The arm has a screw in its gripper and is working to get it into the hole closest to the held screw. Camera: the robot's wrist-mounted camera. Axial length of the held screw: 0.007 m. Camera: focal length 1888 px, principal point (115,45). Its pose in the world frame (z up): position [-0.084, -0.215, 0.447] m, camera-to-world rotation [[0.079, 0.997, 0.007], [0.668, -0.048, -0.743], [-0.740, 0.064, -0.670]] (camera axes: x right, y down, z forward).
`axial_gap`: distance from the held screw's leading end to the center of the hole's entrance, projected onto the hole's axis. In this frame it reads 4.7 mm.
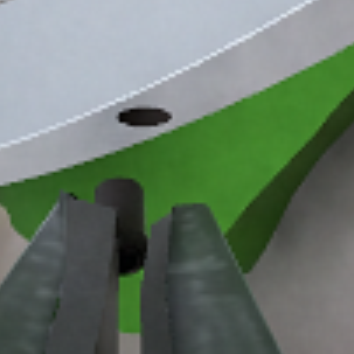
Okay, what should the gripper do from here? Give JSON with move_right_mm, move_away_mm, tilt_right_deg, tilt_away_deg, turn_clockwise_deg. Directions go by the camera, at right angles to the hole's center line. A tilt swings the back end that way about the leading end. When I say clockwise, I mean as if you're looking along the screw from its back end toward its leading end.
{"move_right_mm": 2.2, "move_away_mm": -5.3, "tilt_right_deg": -1, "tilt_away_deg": 20, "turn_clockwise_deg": 0}
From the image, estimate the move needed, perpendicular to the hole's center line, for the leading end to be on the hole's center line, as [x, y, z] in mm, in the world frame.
[-2.0, 5.1, 1.6]
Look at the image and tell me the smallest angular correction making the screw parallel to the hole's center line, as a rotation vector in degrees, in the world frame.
[2, 13, -15]
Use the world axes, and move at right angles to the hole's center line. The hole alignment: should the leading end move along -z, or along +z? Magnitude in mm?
+z, 1.6 mm
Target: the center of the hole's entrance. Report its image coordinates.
(144,117)
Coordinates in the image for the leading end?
(119,193)
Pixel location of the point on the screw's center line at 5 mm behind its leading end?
(120,240)
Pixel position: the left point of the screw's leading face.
(94,193)
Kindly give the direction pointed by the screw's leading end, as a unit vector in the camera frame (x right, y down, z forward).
[-0.02, -0.73, 0.69]
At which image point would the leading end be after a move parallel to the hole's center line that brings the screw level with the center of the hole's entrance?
(118,140)
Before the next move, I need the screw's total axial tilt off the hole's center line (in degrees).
20 degrees
